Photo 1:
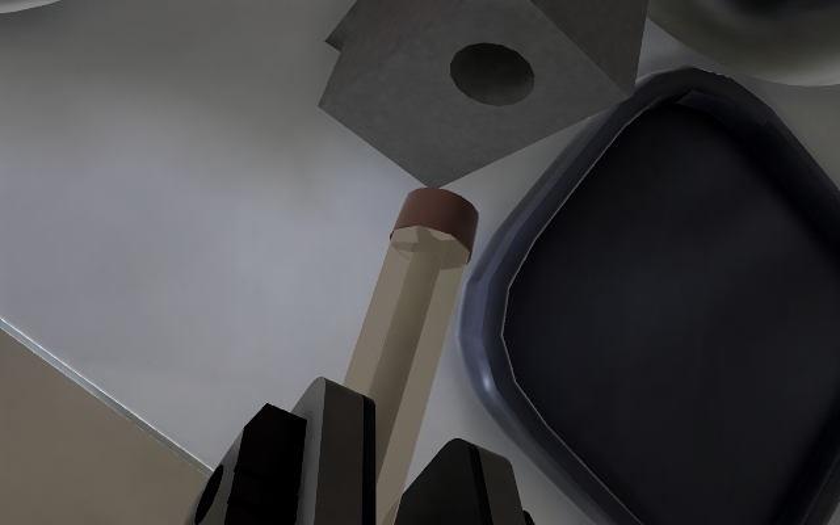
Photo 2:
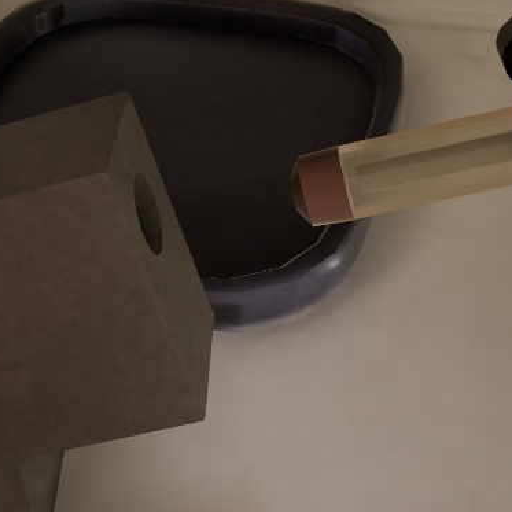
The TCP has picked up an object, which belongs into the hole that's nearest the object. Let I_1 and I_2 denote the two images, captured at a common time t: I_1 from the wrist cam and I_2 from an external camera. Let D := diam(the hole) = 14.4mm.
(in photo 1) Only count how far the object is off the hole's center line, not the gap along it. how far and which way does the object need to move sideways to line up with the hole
1.8 mm right

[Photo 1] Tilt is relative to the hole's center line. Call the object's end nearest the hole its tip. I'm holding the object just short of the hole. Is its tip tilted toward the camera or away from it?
Toward the camera.

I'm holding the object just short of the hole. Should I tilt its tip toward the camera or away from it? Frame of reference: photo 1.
Away from the camera.

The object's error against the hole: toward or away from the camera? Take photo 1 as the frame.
Away

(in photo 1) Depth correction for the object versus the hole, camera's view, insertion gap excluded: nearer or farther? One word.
nearer
